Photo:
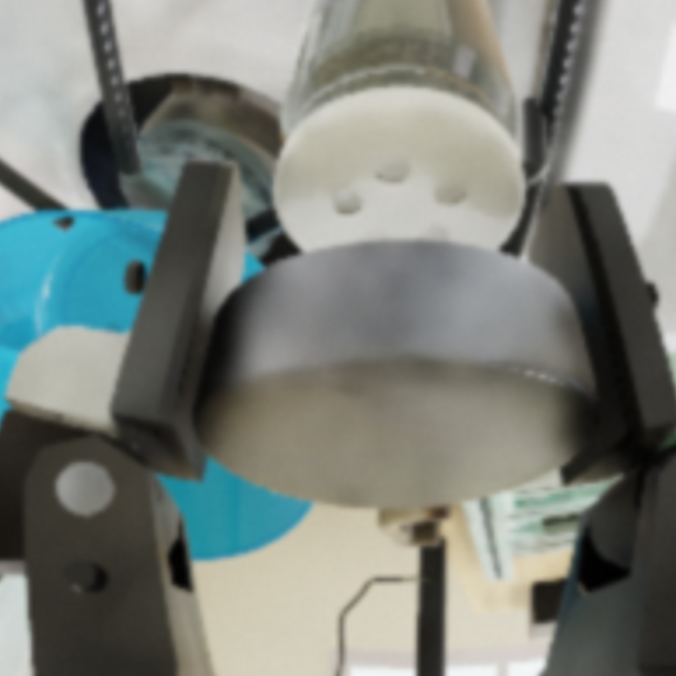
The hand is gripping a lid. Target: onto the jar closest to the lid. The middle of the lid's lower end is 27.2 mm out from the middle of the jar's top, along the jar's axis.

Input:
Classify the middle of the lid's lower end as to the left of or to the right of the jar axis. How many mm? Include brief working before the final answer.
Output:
Leading end at (395, 352), jar at (399, 210)
Gap along the axis ≈ 27.2 mm
Pushed straight on, it lands at (396, 200)
Its miss has a component of 2.7 px left
Scale that way ≈ 6.58 px/mm
Offset = 2.7 / 6.58 = 0.4 mm
Final answer: Left, 0.4 mm
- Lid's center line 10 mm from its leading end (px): (395, 424)
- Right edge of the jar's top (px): (526, 206)
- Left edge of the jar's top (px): (272, 209)
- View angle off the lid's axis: 58°
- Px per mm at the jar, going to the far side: 4.5
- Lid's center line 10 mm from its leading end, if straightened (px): (394, 424)
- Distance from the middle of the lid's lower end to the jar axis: 2.3 mm
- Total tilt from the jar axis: 1°
